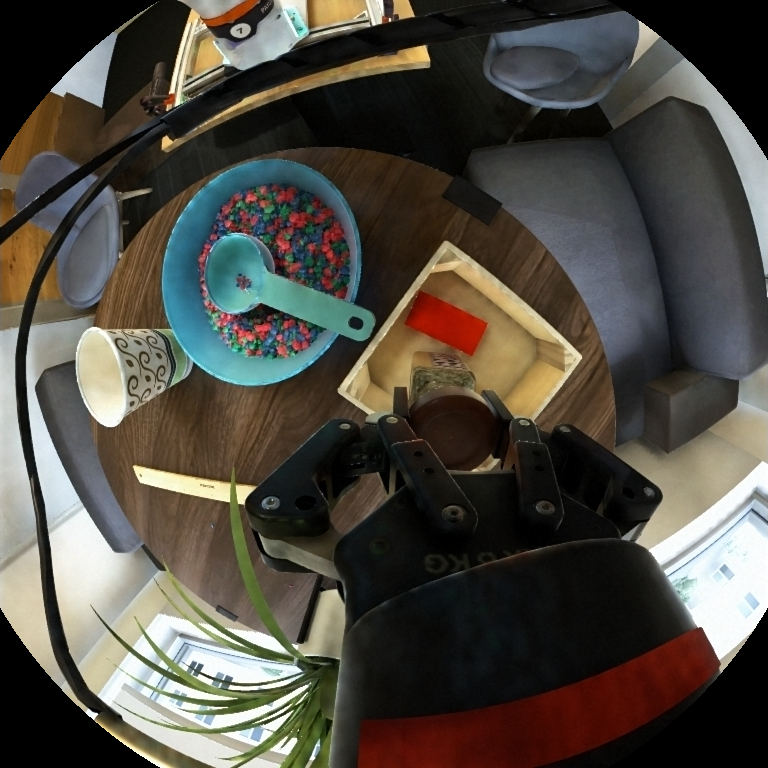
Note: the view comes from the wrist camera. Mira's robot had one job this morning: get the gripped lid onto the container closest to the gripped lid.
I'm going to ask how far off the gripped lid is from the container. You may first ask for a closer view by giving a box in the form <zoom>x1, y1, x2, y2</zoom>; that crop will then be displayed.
<zoom>360, 320, 520, 480</zoom>
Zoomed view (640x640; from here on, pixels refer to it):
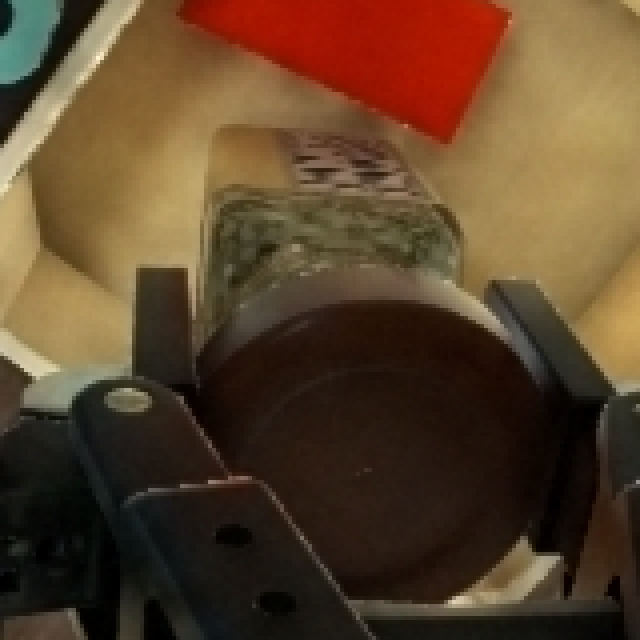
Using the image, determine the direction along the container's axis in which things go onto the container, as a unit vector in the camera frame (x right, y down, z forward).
[0.09, -0.25, 0.96]
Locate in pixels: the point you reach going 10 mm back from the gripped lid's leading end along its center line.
[365, 474]
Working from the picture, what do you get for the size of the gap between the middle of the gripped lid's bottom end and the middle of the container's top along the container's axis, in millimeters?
21.7 mm
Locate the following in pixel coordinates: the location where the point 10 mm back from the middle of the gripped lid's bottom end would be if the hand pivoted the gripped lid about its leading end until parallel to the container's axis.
[363, 465]
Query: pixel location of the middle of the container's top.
[338, 386]
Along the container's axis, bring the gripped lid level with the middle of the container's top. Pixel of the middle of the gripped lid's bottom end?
[338, 372]
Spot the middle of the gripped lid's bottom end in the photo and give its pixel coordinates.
[354, 432]
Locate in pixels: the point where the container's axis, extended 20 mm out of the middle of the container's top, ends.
[353, 442]
